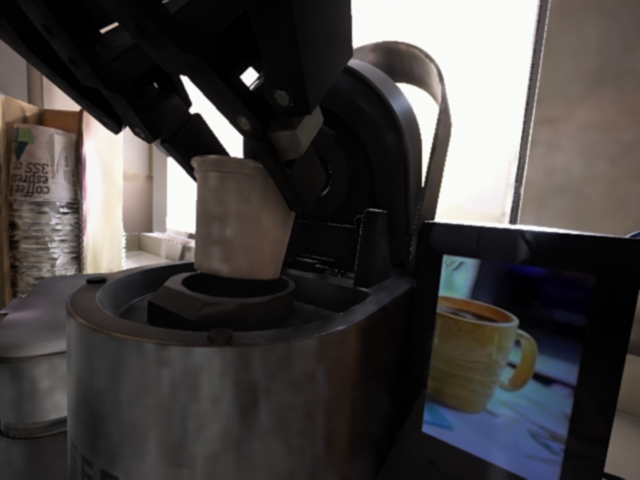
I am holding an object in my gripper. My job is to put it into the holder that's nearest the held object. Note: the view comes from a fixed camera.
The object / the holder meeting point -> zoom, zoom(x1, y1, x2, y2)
zoom(110, 140, 330, 360)
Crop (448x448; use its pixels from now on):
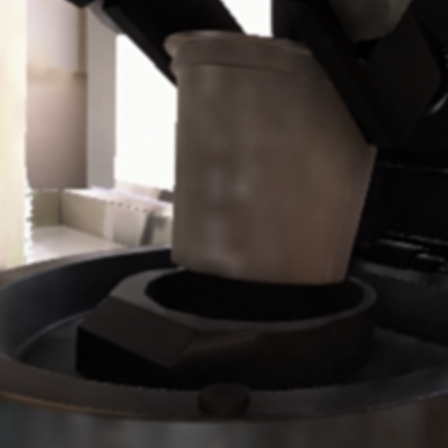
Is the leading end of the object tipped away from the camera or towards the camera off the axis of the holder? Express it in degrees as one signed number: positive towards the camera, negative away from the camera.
6
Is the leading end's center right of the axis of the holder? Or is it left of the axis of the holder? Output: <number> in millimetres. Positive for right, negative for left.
0.0
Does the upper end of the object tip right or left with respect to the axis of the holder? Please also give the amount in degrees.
6 degrees right
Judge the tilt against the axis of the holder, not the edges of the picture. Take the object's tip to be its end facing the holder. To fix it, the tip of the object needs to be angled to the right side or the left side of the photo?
It needs to be angled to the right side.
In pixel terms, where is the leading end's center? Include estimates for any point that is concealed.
[261, 271]
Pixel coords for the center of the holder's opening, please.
[260, 290]
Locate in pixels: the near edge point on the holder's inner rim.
[258, 323]
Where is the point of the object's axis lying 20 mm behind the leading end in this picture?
[274, 180]
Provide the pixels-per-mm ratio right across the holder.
4.8
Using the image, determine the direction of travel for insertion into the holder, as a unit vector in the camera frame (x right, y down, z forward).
[-0.07, 0.99, 0.11]
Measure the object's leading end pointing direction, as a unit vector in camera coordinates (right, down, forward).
[-0.14, 0.99, -0.02]
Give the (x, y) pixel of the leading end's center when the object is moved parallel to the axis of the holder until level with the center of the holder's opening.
[260, 289]
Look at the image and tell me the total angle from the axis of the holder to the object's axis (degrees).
8
